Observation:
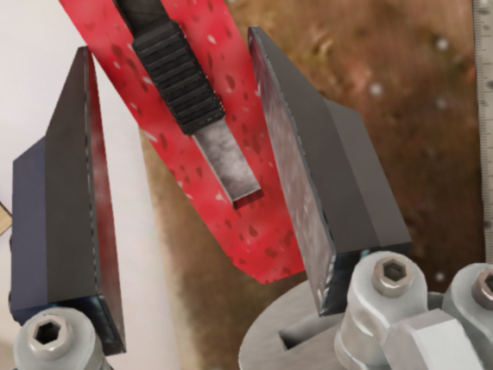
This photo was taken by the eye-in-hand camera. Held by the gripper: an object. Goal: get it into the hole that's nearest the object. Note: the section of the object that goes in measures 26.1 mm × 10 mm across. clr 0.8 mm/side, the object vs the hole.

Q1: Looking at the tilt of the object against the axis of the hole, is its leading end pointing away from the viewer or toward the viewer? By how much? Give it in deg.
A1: away, 18°
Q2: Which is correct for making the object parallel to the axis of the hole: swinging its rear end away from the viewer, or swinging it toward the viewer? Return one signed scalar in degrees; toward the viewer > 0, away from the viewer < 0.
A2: -18
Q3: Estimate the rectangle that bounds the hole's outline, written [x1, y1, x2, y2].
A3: [278, 287, 374, 351]
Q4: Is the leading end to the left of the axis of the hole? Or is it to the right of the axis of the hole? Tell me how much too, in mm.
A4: 0 mm
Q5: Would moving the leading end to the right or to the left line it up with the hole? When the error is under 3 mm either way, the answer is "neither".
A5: neither
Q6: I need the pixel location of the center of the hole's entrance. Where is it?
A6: (324, 318)
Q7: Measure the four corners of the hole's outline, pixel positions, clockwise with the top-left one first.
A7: (278, 331), (362, 287), (374, 304), (285, 351)
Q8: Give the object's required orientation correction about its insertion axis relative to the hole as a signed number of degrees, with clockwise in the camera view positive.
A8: -5°
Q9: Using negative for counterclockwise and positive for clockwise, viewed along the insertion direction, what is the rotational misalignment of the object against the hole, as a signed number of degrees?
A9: +5°
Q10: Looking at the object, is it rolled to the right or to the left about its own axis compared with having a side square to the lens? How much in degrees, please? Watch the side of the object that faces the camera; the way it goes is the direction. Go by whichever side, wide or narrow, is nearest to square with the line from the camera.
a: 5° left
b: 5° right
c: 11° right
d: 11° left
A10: a
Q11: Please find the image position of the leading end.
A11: (296, 261)
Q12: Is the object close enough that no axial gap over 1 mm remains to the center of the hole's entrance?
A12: no
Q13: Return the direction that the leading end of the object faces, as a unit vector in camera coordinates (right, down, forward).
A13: [0.38, 0.70, 0.60]
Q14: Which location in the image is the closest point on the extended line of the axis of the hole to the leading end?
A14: (294, 261)
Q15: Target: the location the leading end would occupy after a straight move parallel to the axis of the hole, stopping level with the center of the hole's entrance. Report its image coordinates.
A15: (326, 318)
